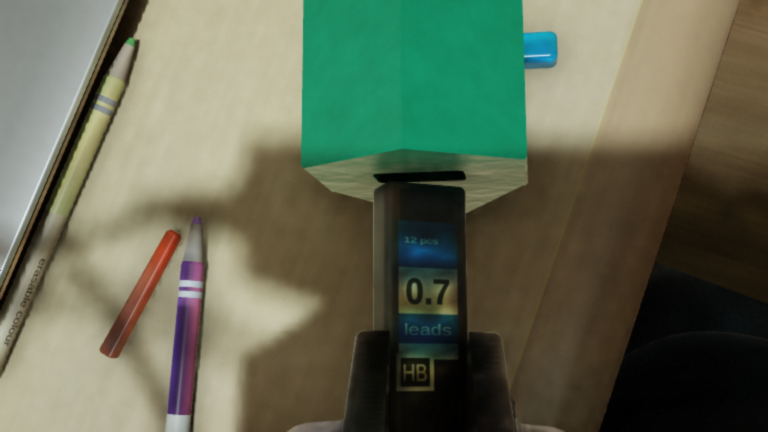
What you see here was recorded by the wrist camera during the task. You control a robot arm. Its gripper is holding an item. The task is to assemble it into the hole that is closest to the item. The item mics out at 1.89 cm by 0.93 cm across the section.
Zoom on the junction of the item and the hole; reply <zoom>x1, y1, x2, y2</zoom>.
<zoom>220, 72, 580, 432</zoom>
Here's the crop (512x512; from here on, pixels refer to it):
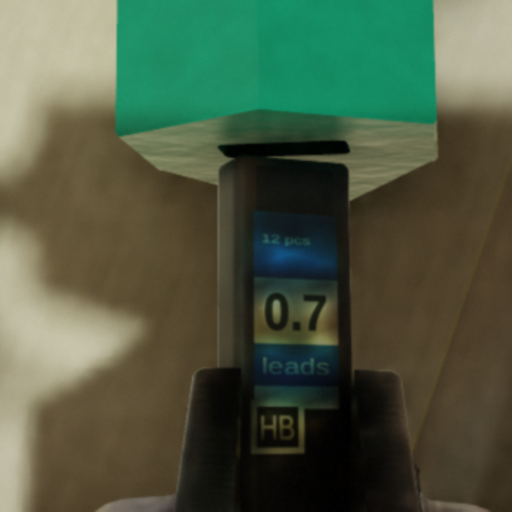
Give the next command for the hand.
Roll the item 31° counterclockwise, as seen from its rear end. Then push it straight in.
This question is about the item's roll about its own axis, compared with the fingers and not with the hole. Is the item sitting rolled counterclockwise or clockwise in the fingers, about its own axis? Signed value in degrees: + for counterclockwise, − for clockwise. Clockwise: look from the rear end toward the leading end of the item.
-23
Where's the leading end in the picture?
(283, 163)
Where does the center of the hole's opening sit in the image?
(284, 149)
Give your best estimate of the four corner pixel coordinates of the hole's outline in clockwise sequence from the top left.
(215, 145), (346, 140), (351, 153), (227, 158)
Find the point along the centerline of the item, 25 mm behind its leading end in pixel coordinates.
(284, 326)
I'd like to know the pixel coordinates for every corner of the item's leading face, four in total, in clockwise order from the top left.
(215, 164), (237, 152), (352, 162), (326, 173)
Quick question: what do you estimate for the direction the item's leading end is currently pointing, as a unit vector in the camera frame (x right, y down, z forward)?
[0.00, -0.98, 0.18]
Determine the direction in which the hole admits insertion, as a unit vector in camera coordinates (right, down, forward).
[0.00, -0.99, 0.16]
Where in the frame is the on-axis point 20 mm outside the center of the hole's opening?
(285, 278)
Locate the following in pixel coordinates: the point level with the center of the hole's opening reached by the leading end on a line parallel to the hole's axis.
(283, 149)
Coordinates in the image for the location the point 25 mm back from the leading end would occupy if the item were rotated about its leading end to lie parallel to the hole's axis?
(284, 326)
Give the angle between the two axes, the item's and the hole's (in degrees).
1
